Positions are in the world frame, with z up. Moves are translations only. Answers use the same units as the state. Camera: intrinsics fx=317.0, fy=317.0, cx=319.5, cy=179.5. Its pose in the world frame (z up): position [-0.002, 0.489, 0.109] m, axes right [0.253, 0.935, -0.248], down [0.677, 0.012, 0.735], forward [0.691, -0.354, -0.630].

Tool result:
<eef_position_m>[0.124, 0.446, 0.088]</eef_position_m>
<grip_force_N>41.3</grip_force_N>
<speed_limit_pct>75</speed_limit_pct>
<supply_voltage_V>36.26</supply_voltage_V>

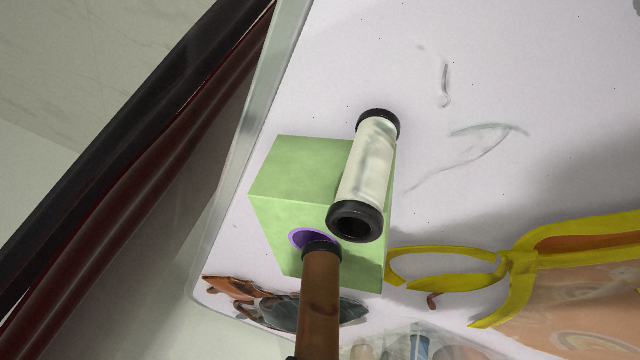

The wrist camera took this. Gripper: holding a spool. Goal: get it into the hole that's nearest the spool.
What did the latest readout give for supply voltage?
36.26 V
